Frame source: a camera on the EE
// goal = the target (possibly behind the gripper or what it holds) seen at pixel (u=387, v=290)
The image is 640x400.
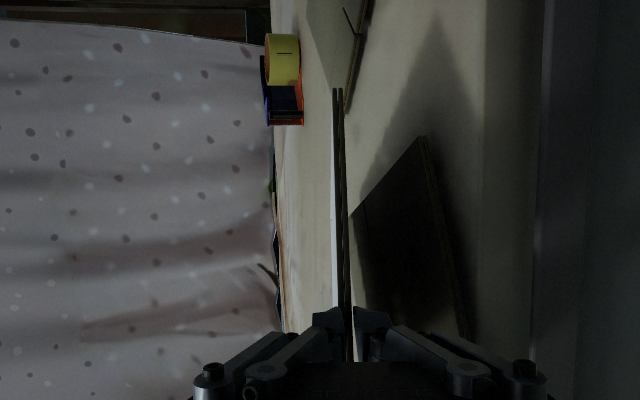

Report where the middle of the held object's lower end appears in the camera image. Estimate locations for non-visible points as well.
(343, 274)
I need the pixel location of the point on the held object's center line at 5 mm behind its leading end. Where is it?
(336, 274)
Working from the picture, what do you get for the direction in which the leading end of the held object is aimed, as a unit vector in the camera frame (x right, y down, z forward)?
[1.00, -0.02, -0.01]
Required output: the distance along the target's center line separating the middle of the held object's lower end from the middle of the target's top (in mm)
45.3 mm
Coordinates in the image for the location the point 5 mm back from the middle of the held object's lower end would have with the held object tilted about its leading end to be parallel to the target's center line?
(336, 275)
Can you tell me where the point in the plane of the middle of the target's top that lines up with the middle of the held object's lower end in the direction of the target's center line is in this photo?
(401, 269)
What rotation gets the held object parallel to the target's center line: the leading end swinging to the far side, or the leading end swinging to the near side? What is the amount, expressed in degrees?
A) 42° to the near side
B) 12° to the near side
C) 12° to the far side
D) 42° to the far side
C
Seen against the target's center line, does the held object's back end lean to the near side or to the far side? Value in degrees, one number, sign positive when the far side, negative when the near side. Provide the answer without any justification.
12
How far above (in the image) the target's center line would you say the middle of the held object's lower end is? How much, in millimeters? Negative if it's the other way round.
14.9
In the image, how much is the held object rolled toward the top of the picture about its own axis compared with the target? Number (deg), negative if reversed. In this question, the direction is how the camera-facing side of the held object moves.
6
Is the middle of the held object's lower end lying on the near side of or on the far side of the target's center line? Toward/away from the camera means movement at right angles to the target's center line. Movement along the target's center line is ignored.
near side
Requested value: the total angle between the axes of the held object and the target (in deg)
13°
